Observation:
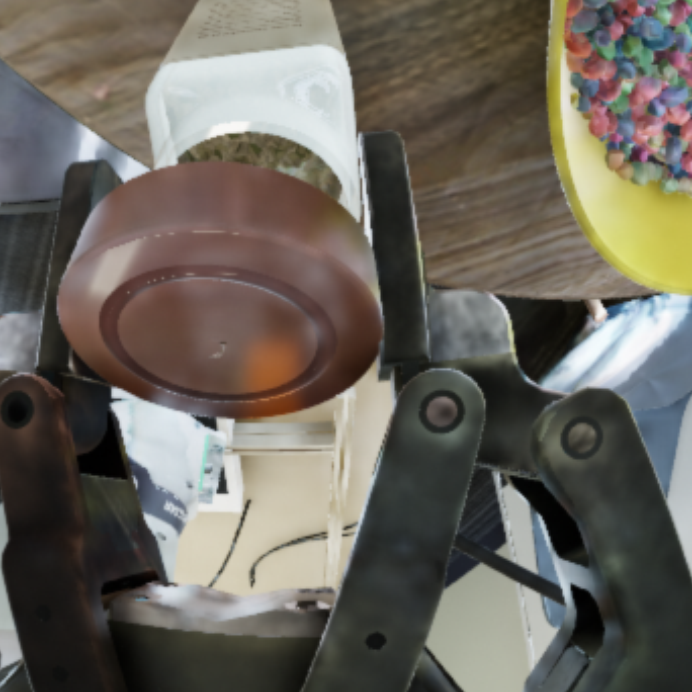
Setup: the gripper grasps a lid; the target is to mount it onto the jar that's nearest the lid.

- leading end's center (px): (225, 277)

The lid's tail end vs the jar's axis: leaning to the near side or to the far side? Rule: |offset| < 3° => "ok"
far side

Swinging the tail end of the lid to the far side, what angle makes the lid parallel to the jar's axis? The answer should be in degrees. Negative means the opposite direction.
-8
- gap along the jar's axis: 0.0189 m
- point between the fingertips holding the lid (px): (239, 163)

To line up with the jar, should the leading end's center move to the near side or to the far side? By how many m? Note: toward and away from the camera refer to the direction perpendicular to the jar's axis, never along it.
0.0020 m to the far side

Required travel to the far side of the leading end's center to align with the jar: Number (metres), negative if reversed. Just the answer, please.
0.0020
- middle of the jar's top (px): (250, 219)

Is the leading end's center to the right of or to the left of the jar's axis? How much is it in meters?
0.0029 m left

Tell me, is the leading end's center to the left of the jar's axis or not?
yes
